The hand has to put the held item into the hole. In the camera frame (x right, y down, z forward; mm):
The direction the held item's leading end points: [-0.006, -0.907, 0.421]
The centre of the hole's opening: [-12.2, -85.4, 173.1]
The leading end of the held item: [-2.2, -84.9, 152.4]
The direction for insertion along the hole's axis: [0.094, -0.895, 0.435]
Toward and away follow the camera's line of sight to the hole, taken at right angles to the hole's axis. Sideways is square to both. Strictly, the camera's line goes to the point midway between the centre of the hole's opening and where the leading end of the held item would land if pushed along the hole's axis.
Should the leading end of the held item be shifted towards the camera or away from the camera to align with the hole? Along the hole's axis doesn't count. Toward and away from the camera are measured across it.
Away
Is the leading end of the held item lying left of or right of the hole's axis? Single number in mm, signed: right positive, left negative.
+7.2
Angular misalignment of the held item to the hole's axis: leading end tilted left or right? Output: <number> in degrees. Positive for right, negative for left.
-5.9
